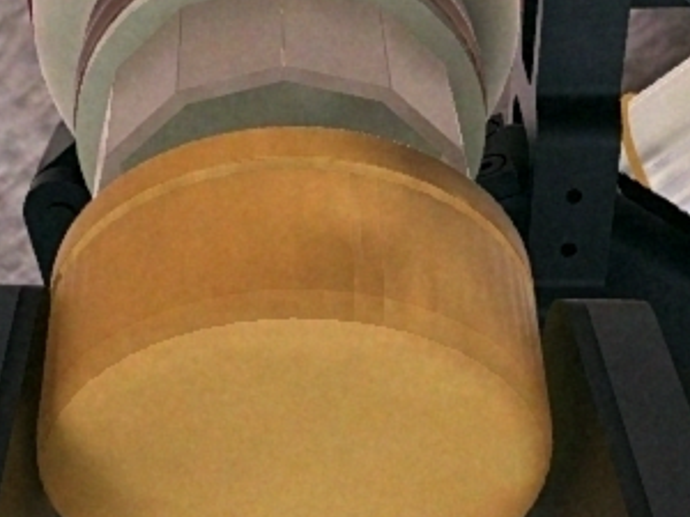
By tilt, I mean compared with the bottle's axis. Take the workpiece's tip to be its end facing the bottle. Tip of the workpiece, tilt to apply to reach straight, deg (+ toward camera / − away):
-7°
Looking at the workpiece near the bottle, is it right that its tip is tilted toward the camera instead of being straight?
Yes
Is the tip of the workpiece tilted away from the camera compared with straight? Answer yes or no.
no
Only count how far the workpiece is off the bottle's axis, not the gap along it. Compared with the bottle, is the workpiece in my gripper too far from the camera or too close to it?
It's too far from the camera.
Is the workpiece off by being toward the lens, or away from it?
Away from the lens, 2 mm.
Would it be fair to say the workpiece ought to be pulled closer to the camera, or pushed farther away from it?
pulled
